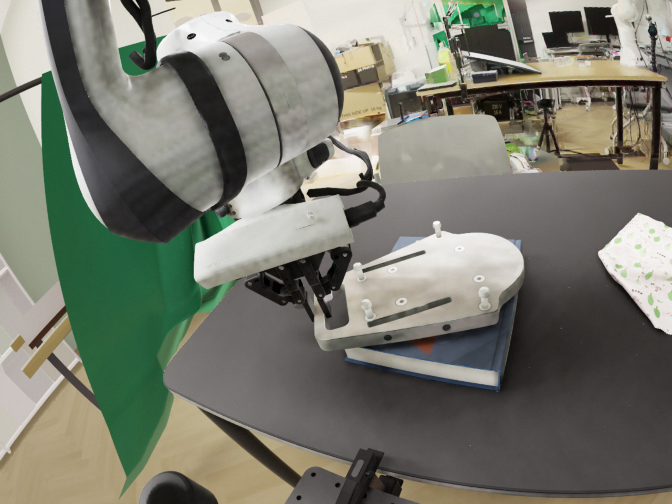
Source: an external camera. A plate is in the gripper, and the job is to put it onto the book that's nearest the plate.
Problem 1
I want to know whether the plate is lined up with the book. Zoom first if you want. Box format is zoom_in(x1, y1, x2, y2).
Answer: zoom_in(210, 104, 610, 504)
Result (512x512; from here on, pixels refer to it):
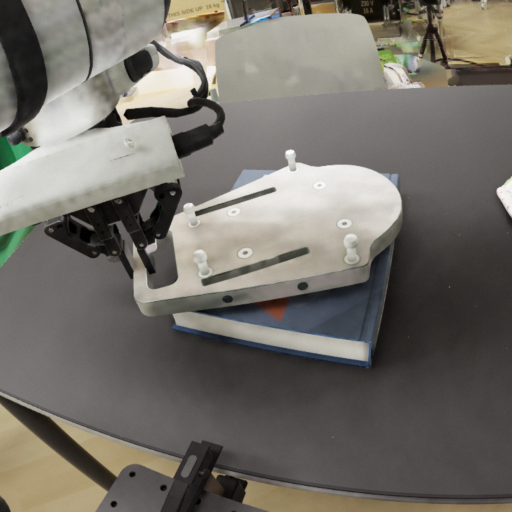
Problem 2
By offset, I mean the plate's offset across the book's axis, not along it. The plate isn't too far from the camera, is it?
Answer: No, it isn't.
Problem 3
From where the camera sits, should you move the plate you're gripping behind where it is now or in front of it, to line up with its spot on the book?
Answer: Behind
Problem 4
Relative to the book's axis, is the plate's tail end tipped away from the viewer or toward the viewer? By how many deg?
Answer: 1 degree away
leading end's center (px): (271, 239)
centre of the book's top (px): (283, 233)
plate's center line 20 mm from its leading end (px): (267, 224)
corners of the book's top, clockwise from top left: (243, 169), (380, 172), (345, 337), (158, 303)
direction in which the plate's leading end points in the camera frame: [0.31, 0.81, 0.49]
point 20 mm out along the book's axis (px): (280, 218)
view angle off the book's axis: 49 degrees
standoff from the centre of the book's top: 10 mm
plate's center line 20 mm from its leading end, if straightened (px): (267, 224)
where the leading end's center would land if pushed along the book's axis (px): (272, 246)
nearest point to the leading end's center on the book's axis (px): (282, 226)
